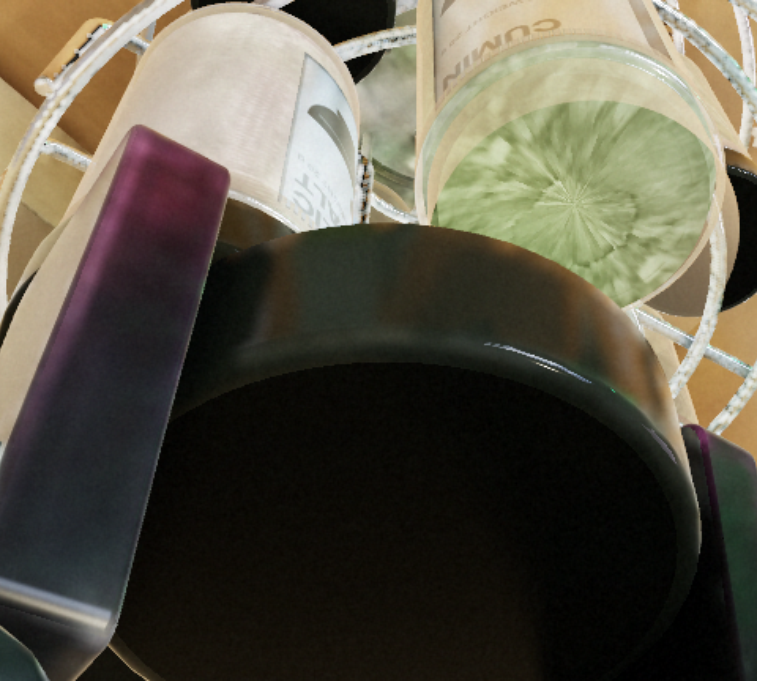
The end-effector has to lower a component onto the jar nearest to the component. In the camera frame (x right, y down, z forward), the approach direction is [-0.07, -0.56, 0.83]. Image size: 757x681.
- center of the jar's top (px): (574, 204)
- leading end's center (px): (393, 457)
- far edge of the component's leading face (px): (431, 629)
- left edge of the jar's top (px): (437, 220)
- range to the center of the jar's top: 15.7 cm
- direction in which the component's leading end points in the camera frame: [-0.07, -0.64, 0.77]
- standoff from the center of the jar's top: 66.9 mm
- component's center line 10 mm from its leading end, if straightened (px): (390, 546)
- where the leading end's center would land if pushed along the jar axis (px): (404, 121)
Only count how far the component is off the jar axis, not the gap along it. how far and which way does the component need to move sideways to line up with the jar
20.9 mm right
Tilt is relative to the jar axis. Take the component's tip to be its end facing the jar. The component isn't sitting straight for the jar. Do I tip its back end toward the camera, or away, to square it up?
Toward
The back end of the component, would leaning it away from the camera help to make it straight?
No
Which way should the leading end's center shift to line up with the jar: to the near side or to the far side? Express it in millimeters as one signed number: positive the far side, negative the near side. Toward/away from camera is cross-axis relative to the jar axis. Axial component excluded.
14.6
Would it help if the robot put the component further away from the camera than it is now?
Yes
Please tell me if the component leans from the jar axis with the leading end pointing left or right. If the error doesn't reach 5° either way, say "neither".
neither
